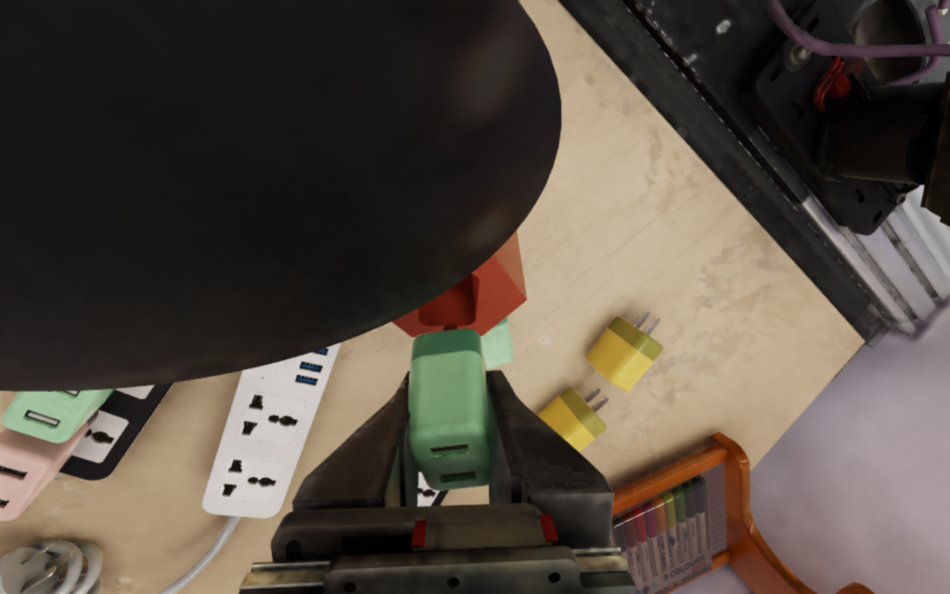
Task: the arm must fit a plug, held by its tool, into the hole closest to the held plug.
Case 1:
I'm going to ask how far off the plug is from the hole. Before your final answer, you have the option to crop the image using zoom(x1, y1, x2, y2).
zoom(280, 200, 600, 520)
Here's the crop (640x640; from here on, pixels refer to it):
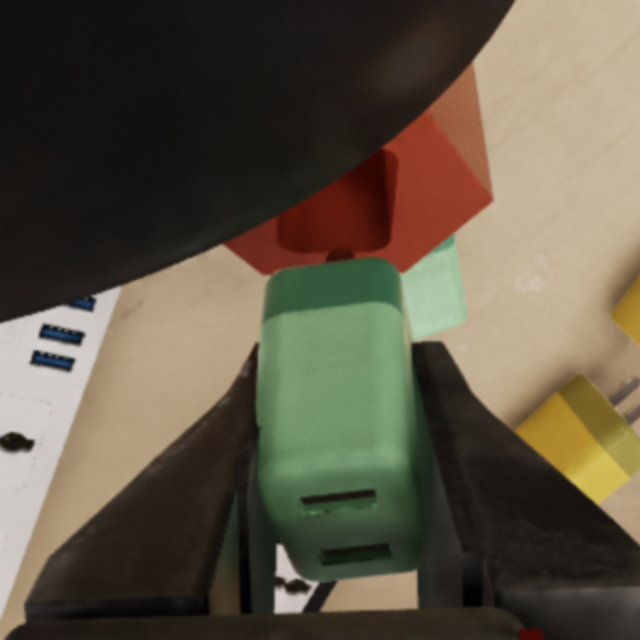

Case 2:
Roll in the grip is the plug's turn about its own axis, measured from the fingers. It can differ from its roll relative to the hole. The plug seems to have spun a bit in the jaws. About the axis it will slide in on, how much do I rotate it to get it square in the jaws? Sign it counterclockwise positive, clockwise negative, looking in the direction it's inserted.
-9°

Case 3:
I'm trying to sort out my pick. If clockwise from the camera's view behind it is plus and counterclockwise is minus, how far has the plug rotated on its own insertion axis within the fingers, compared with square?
-9°

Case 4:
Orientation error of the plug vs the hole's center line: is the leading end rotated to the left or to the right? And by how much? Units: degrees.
1° right

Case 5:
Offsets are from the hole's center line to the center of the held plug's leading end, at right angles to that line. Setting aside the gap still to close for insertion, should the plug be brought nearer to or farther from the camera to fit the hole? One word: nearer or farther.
nearer

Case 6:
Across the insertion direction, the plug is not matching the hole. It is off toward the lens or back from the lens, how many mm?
Back from the lens, 3.7 mm.

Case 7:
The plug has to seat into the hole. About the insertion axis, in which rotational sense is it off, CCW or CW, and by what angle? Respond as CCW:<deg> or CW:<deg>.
CCW:11

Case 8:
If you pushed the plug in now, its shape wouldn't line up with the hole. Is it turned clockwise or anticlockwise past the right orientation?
It's turned anticlockwise past it.

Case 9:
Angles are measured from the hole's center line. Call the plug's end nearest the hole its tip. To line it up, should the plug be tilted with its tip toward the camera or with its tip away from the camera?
Tilt it 14° with its tip toward the camera.

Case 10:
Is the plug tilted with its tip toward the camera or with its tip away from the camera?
It's tilted 14° with its tip away from the camera.

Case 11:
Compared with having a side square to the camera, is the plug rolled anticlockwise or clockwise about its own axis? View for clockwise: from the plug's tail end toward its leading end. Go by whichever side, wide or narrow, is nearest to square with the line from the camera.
Anticlockwise

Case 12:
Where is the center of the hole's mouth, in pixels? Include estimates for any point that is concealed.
[334, 204]

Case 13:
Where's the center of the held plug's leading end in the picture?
[345, 269]

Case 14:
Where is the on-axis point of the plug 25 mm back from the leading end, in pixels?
[345, 358]

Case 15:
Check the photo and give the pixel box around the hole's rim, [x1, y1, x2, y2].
[268, 146, 400, 253]

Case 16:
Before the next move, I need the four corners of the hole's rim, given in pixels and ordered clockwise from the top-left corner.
[268, 147], [400, 146], [389, 252], [278, 253]

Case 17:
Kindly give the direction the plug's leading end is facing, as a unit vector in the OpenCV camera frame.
[-0.04, -0.65, 0.76]

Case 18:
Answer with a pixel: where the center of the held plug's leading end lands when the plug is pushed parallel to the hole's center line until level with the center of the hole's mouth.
[343, 213]
